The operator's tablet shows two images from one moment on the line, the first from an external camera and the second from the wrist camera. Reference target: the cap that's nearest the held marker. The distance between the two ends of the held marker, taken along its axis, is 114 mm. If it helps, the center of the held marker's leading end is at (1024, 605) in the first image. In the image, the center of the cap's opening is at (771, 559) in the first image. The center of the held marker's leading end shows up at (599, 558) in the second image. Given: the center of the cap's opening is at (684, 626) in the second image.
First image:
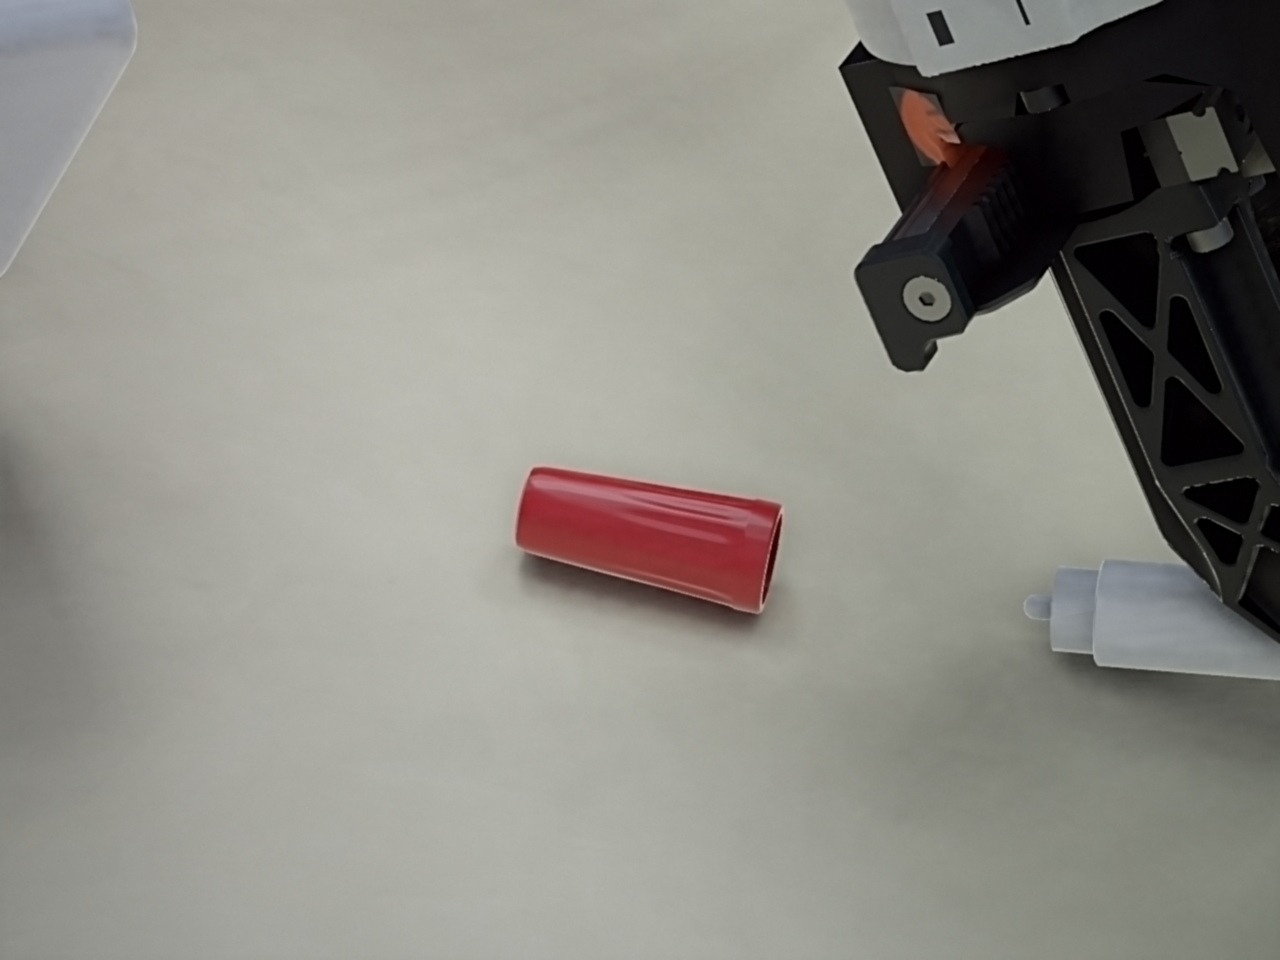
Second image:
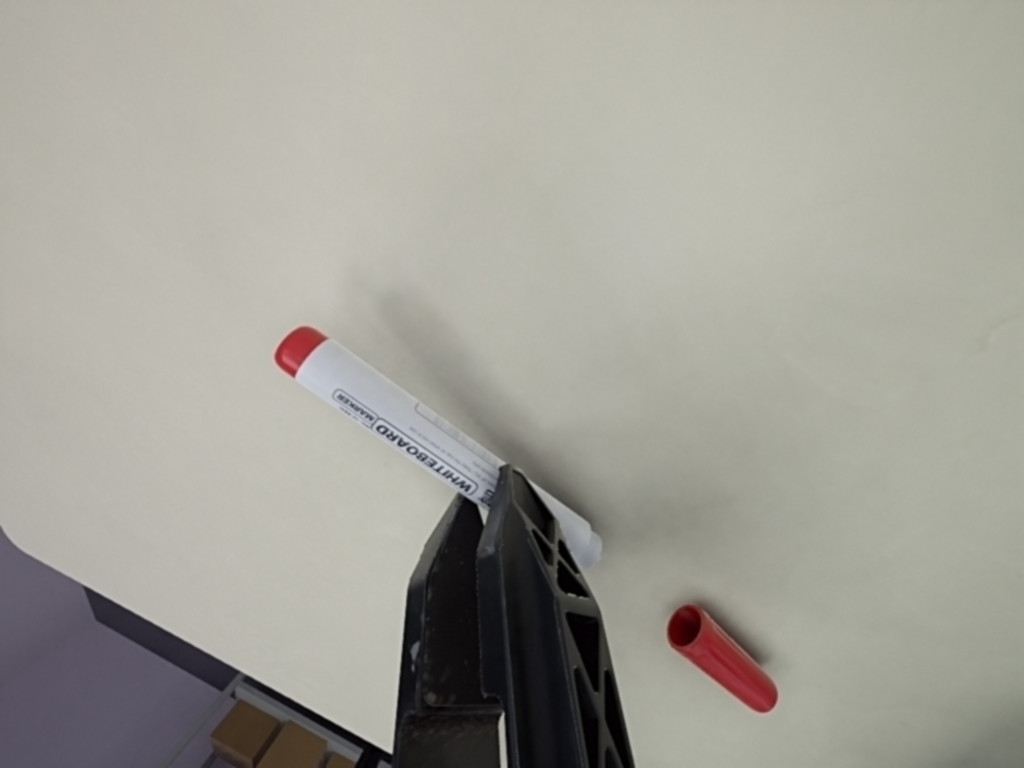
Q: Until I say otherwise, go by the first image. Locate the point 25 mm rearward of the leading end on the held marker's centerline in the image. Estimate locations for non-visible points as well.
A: (1207, 620)
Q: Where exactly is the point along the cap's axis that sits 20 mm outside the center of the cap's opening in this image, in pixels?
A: (915, 589)
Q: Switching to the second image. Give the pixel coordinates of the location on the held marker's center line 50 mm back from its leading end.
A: (478, 473)
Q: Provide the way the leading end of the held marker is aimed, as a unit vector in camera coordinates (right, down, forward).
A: [0.77, 0.60, 0.20]
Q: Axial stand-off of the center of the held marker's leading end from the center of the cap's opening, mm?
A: 34.8 mm
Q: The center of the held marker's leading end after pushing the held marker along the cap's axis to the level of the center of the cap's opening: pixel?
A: (676, 626)
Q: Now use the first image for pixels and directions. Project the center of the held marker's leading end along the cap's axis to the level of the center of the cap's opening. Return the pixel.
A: (775, 553)
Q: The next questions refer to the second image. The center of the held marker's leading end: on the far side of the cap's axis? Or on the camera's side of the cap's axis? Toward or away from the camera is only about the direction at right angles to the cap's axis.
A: far side
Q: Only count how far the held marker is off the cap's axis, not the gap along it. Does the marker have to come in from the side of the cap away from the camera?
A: Yes
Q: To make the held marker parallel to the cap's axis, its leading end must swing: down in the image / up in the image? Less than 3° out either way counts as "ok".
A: down
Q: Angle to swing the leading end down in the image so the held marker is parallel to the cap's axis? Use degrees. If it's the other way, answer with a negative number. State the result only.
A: 5
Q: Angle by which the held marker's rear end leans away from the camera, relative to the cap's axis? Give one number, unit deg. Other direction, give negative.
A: -8
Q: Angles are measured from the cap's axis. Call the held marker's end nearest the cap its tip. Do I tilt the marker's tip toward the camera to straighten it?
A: Yes.
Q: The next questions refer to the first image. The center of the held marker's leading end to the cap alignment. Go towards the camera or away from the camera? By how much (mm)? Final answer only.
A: towards, 3.2 mm
